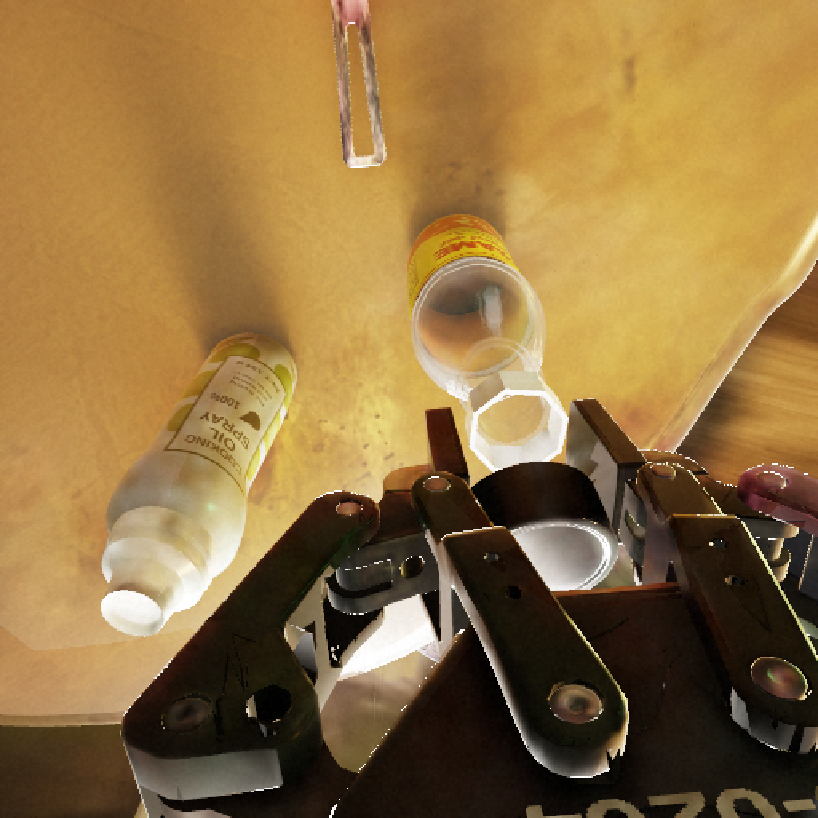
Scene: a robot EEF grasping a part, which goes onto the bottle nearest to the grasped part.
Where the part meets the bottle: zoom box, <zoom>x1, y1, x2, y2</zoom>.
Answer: <zoom>280, 300, 620, 640</zoom>
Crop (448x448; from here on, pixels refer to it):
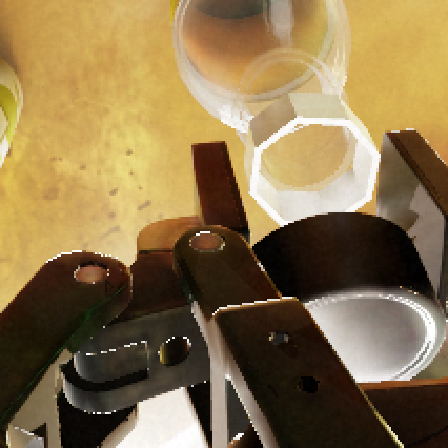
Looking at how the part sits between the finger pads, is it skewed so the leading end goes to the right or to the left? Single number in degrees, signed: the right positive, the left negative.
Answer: -1
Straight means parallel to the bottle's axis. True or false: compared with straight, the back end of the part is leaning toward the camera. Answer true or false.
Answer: false
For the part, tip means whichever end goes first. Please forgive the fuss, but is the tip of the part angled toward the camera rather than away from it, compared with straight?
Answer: Yes
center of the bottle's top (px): (314, 174)
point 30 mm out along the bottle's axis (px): (341, 250)
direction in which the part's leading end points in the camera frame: [-0.08, -0.66, 0.74]
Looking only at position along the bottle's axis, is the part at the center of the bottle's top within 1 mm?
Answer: no
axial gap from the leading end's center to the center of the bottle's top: 35.9 mm
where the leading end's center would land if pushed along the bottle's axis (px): (294, 178)
